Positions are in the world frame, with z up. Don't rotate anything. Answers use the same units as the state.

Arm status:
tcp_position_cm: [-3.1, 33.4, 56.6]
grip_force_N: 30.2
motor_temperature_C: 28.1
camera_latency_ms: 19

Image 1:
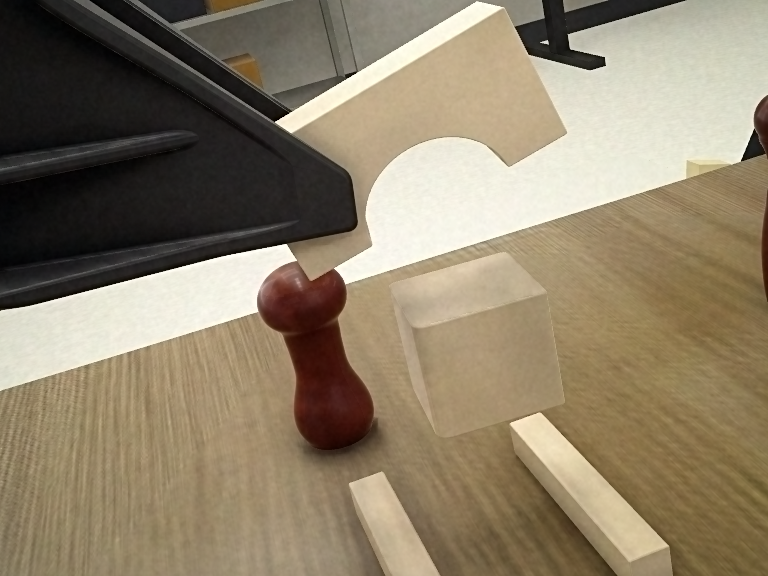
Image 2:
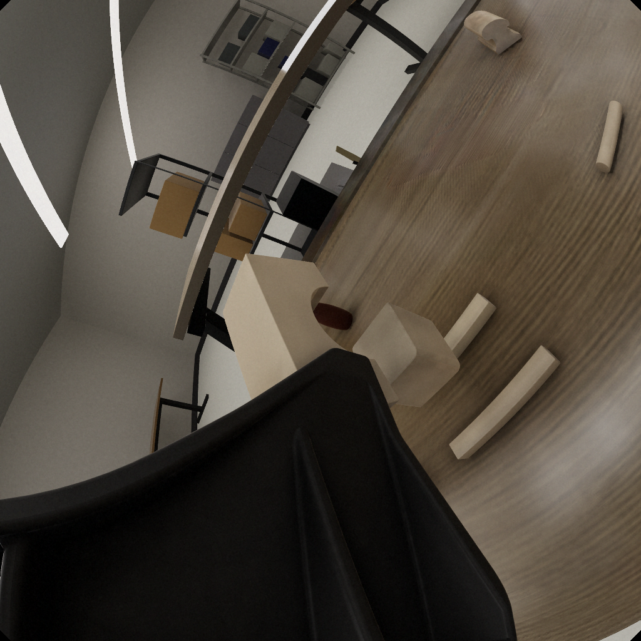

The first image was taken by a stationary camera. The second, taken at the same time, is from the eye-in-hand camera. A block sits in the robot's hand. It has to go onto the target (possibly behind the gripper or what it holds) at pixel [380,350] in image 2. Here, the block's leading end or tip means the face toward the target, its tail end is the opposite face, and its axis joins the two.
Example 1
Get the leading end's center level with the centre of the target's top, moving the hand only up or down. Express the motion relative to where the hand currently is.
[0.0, 0.0, -2.3]
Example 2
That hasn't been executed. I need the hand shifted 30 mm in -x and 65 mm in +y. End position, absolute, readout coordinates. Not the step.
[-6.1, 39.9, 56.6]
